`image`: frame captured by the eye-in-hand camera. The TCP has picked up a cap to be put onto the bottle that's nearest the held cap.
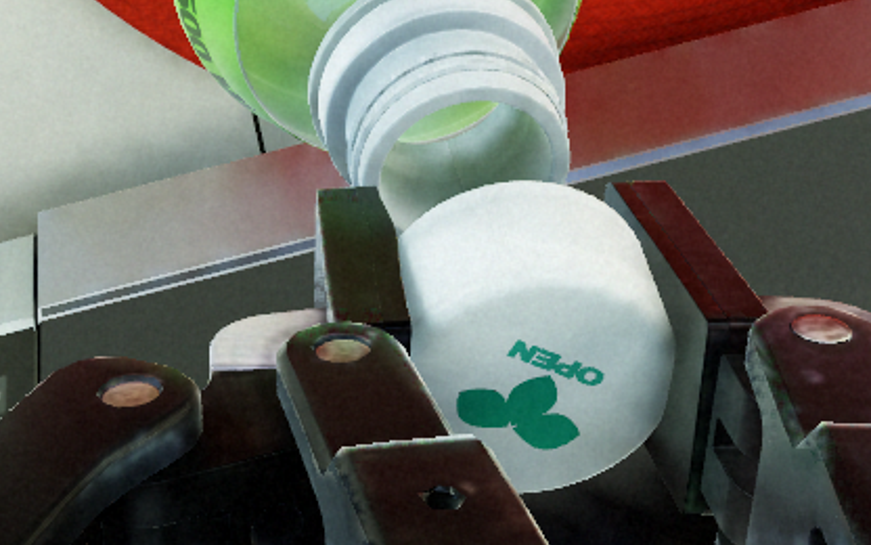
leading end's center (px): [507, 291]
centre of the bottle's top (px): [466, 176]
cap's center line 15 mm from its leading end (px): [530, 380]
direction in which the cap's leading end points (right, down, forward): [-0.05, -0.63, 0.77]
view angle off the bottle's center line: 39°
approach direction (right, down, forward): [-0.12, -0.68, 0.72]
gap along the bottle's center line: 21 mm
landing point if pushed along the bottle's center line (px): [467, 175]
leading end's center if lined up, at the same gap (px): [506, 292]

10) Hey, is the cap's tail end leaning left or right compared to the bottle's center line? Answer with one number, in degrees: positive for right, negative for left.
-3

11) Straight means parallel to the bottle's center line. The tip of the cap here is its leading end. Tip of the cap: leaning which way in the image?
Right

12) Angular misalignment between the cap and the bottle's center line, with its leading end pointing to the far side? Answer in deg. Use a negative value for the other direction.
5
